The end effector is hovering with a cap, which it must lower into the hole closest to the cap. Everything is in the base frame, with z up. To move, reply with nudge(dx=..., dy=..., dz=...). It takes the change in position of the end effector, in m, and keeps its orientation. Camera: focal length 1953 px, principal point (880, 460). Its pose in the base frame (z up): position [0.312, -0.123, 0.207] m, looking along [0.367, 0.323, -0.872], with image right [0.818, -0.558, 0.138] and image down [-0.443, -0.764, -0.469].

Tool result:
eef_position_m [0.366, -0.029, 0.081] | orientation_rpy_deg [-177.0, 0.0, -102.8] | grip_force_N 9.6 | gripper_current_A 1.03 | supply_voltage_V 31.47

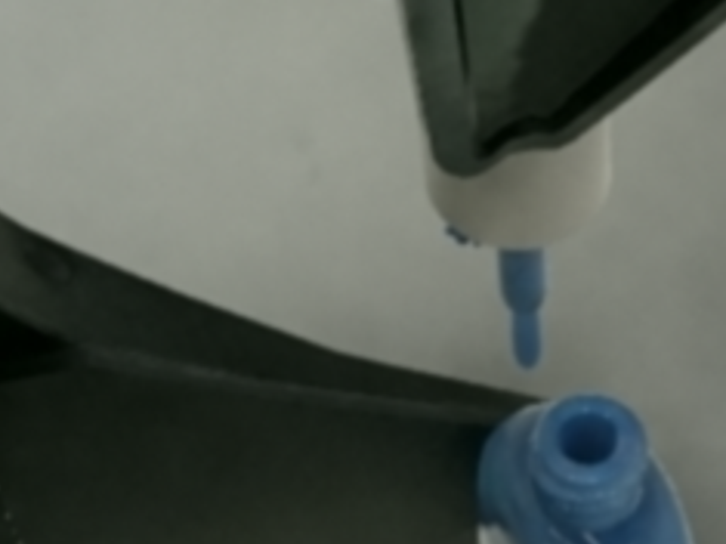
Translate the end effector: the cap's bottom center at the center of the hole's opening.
nudge(dx=0.002, dy=-0.010, dz=-0.002)

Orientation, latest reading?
[-177.0, 0.0, -102.8]
